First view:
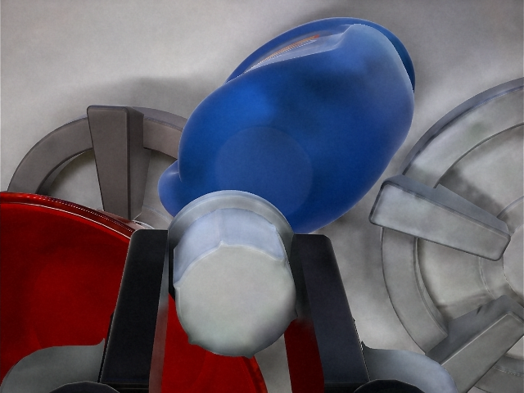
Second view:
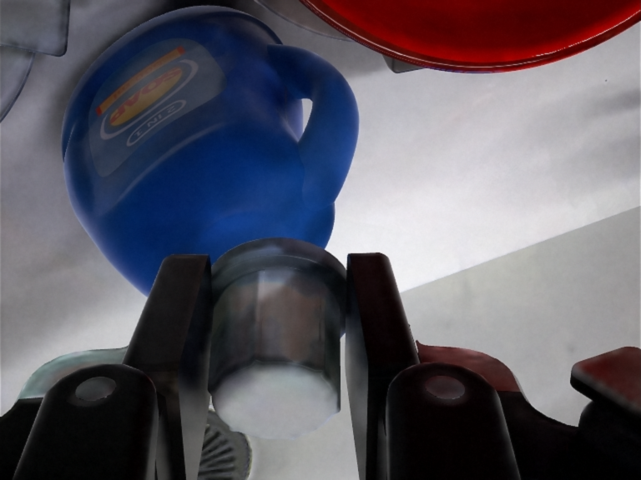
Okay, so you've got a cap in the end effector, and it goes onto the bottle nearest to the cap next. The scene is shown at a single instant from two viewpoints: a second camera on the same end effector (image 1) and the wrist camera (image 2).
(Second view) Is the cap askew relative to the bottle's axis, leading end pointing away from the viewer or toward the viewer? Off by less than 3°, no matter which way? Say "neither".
neither
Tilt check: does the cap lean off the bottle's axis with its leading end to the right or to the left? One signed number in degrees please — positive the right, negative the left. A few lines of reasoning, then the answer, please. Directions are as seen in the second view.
Leading end at (278, 293)
20 mm back along its center line: (275, 383)
If it were straight, that would be at (316, 364)
The difference has a component of 45.3 px to the left
At about 6.56 px/mm, that's 45.3 / 6.56 = 6.9 mm
Its tail end leans asin(6.9 / 20) = 20° that way, so its leading end points to the right
So: 20
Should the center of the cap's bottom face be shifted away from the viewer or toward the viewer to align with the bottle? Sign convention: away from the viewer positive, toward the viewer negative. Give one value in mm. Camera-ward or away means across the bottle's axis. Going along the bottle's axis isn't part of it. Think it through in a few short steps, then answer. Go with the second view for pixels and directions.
The second view: leading end at (278, 293), bottle at (245, 260)
The first view: leading end at (229, 255), bottle at (260, 175)
Let g be the gap along the axis, d the offset away from the second view's camera, and s the offset to the right in the second view
s ≈ 2.8 mm
In the second view it looks 7.7 mm out along the axis: 0.57 g + 0.82 d - 0.01 s = 7.7
In the first view it looks 16.0 mm out along the axis: 0.38 g - 0.58 d + 0.72 s = 16.0
Solving: g = 24.8 mm, d = -7.8 mm
So: 7.8
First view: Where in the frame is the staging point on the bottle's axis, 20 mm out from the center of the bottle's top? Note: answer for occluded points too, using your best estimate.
(237, 207)
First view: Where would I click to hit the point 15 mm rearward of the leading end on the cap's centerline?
(233, 282)
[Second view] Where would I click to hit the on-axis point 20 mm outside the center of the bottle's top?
(272, 315)
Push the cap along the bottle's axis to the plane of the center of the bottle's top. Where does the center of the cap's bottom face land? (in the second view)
(243, 226)
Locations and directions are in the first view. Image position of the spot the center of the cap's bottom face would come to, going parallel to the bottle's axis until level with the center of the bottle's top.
(258, 209)
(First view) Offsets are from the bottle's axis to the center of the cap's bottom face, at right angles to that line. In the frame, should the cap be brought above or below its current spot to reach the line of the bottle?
Above
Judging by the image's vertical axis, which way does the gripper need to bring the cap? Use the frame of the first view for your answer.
Up
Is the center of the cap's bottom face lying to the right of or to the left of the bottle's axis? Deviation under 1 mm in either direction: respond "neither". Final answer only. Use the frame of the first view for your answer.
neither
